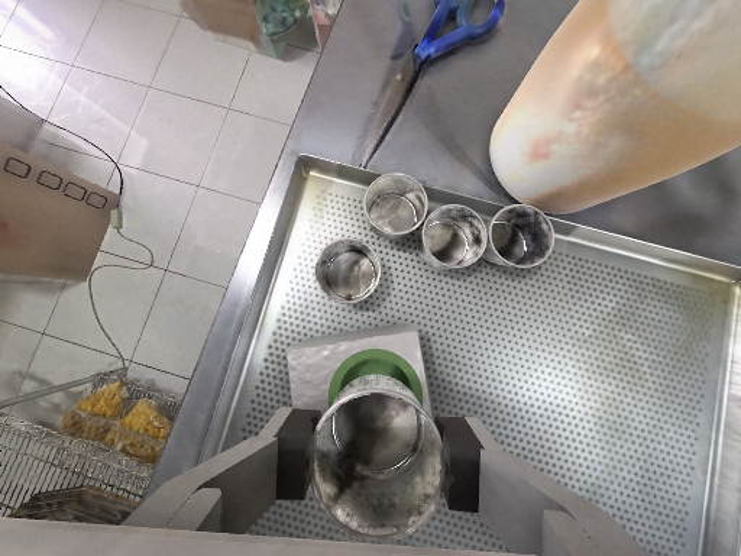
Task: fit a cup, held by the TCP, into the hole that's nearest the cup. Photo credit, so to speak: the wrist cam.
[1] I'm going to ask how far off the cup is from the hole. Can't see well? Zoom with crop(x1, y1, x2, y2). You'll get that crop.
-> crop(290, 310, 510, 530)
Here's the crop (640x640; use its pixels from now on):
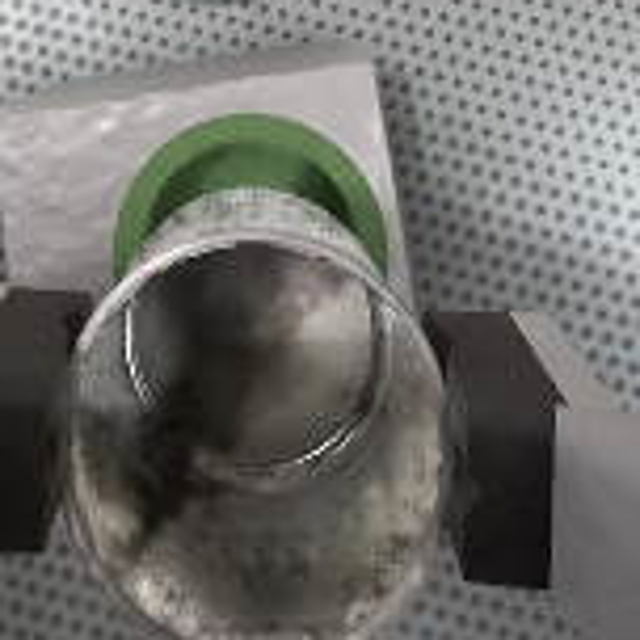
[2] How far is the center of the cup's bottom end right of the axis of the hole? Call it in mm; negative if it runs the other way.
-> -0.2
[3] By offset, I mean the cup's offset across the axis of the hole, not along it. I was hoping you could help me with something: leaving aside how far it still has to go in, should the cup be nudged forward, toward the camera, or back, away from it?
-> back
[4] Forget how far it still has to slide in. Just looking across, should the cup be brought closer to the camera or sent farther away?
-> farther away
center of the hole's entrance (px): [250, 254]
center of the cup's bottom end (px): [252, 327]
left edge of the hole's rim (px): [139, 260]
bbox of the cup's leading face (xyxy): [118, 185, 387, 476]
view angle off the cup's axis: 25.8°
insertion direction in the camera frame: [0.00, 0.10, 1.00]
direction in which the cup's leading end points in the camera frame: [0.02, 0.14, 0.99]
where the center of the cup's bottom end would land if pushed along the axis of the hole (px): [248, 241]
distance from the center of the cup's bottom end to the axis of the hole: 2.4 mm
